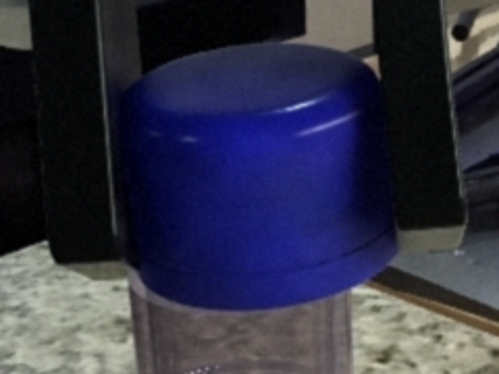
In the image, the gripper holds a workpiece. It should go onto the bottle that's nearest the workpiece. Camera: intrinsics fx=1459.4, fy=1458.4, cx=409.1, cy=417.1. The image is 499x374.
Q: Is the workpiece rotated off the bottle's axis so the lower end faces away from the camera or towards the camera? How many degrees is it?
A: away, 1°
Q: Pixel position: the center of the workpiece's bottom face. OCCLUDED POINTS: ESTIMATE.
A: [270, 250]
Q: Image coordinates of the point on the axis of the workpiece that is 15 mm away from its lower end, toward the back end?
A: [251, 122]
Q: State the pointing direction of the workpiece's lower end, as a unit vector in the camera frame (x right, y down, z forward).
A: [0.08, 0.85, 0.52]
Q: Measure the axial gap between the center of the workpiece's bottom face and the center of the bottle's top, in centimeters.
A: 0.24 cm
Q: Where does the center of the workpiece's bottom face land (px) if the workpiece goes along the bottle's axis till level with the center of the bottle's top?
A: [271, 269]
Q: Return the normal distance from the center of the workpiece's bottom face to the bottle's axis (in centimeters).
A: 0.37 cm
